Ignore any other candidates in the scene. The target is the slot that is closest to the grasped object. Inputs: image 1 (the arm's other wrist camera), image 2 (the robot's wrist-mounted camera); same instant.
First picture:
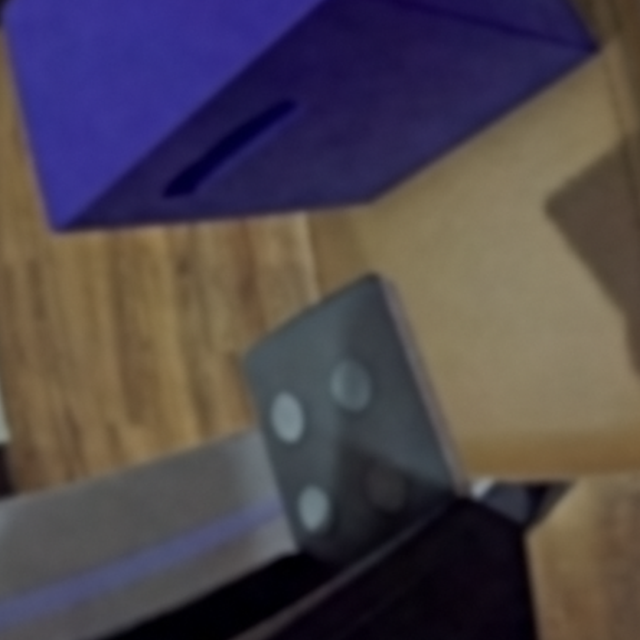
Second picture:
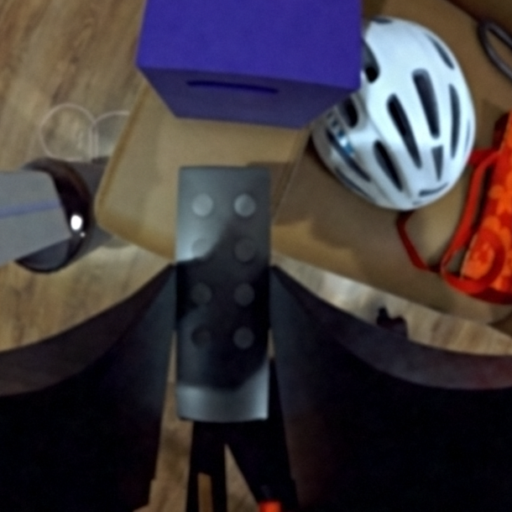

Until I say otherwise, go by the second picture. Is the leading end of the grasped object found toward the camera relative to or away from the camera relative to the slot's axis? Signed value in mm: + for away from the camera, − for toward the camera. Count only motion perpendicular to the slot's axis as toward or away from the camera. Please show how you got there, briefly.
The second picture: leading end at (224, 168), slot at (232, 86)
The first picture: leading end at (309, 317), slot at (226, 153)
Let g be the gap along the axis, d the offset away from the second picture's camera, and s the offset to the right in the second picture
s ≈ -0.1 mm
In the second picture it looks 28.7 mm out along the axis: 0.96 g + 0.27 d = 28.7
In the first picture it looks 2.8 mm across the axis (right is positive): 0.69 d + 0.72 s = 2.8
Solving: g = 28.7 mm, d = 4.2 mm
Answer: 4.2
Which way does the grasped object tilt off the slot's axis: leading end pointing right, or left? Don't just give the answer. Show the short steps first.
Leading end at (224, 168)
50 mm back along its center line: (222, 311)
If it were straight, that would be at (211, 303)
The difference has a component of 10.7 px right
At about 2.8 px/mm, that's 10.7 / 2.8 = 3.8 mm
Its rear end leans asin(3.8 / 50) = 4° that way, so its leading end points left
Answer: left
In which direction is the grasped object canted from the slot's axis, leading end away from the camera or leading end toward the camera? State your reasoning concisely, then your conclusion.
If it were straight, the grasped object would be seen about 88° from end-on
It's seen about 76° from end-on
Its rear end leans 88 - 76 = 12° toward the camera, so its leading end points away from the camera
Answer: away
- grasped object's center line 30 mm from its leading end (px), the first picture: (370, 502)
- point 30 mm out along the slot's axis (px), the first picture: (295, 330)
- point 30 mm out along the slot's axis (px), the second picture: (224, 171)
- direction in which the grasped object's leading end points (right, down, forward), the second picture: [0.01, -0.98, 0.18]
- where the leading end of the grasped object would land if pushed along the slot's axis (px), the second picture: (231, 89)
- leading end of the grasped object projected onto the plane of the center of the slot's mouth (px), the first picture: (244, 153)
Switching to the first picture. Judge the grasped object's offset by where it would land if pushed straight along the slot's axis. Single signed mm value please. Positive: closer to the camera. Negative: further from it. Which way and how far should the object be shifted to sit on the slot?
3.1
